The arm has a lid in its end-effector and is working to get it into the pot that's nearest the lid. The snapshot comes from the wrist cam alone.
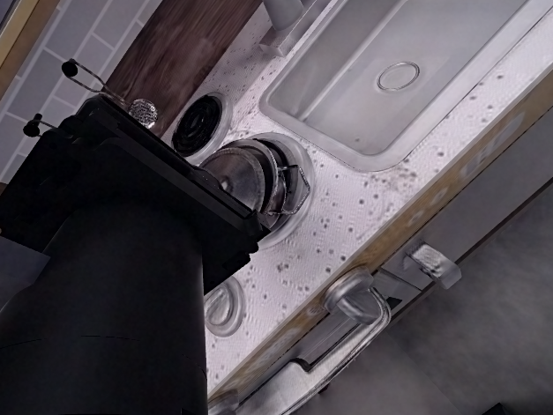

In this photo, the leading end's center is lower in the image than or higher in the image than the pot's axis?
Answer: Lower
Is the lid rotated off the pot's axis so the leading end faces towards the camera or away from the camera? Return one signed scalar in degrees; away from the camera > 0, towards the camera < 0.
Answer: 3.3
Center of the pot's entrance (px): [227, 187]
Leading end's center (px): [218, 194]
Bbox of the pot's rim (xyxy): [191, 140, 274, 241]
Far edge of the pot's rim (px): [199, 173]
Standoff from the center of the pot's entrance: 6.4 mm
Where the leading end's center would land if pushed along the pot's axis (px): [223, 196]
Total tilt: 3.3°
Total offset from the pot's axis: 10.1 mm
